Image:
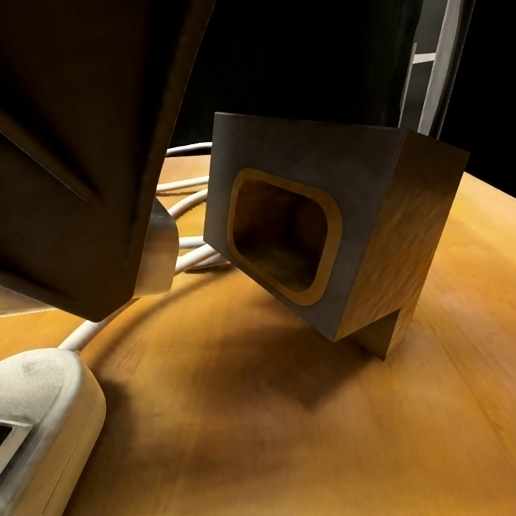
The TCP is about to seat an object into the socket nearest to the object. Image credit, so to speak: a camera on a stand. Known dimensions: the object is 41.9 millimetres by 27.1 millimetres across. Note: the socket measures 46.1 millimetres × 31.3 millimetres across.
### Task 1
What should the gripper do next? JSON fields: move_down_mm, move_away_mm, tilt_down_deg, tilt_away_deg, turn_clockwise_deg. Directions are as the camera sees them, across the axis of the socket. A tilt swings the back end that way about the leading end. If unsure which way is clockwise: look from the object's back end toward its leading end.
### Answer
{"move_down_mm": 1.7, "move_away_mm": -25.2, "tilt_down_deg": 4, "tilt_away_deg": 1, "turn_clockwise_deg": -8}
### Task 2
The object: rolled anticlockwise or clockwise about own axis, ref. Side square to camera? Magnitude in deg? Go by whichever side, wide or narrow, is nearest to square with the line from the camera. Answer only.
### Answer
29 degrees clockwise
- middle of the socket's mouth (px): x=270, y=231
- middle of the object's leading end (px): x=153, y=236
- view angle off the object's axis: 71 degrees
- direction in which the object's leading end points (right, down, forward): [0.77, -0.06, 0.63]
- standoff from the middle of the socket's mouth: 32.6 mm
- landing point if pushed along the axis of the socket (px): x=231, y=230
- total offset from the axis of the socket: 25.2 mm
